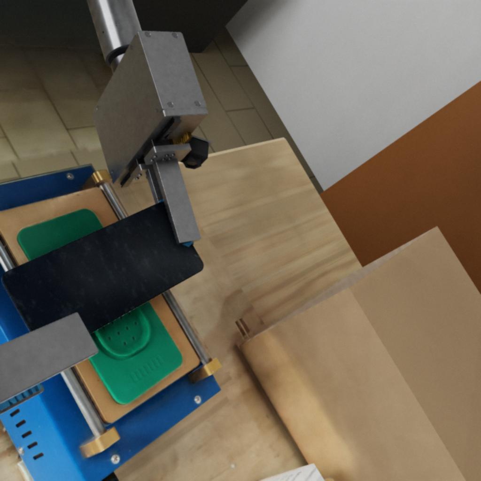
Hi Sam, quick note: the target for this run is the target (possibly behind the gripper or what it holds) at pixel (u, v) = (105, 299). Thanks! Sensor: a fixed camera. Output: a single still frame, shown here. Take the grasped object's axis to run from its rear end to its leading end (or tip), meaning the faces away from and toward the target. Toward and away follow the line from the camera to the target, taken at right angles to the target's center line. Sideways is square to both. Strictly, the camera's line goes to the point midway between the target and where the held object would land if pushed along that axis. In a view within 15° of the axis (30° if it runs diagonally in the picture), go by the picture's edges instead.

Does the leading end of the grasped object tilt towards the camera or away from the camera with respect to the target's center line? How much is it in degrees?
away, 15°
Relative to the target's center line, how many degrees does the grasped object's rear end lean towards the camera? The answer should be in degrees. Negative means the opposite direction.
15
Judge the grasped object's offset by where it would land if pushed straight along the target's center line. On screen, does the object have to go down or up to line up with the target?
Down
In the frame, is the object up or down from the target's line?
It's up from the line in the frame.
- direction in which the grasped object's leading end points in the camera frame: [-0.48, 0.32, 0.82]
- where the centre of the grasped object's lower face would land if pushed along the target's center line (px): x=97, y=283
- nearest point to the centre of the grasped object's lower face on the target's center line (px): x=118, y=288
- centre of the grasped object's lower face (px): x=110, y=272
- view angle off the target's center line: 36°
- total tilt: 15°
